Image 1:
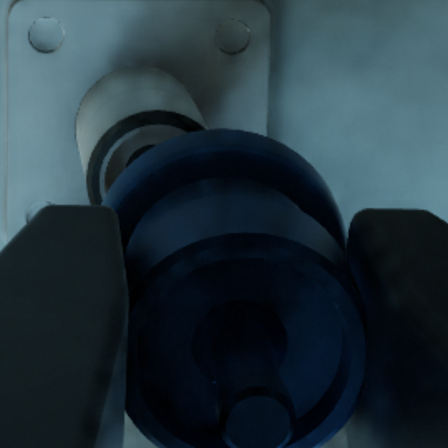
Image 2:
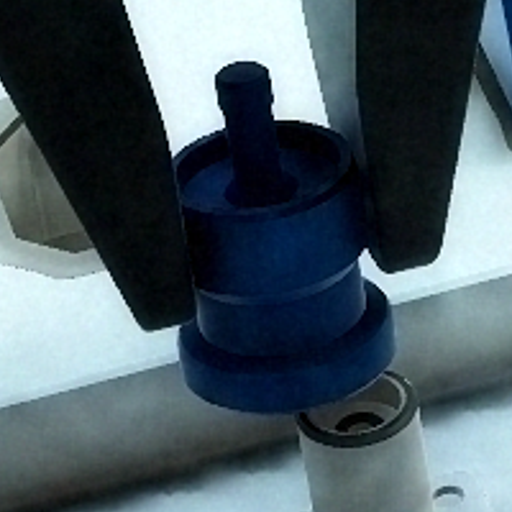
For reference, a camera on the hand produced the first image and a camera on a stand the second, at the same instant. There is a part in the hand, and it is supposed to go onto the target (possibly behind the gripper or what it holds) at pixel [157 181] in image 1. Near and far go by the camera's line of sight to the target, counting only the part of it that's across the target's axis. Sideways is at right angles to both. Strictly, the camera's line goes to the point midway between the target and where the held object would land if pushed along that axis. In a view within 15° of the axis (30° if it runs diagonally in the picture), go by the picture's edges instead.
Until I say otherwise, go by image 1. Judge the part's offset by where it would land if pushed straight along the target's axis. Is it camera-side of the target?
No.
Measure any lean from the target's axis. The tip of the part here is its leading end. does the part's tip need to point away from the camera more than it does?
yes
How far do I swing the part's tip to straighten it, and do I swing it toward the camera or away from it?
6.0°, away from the camera
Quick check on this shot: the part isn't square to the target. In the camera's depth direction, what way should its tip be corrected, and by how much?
Away from the camera, 6.0°
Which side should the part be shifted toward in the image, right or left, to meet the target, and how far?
Left, 1.9 mm
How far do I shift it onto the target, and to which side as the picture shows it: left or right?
1.9 mm to the left
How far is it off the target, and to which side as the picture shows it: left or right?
1.9 mm to the right
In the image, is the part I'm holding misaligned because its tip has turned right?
Yes
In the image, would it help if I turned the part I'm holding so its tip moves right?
No
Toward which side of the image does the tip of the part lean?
Right
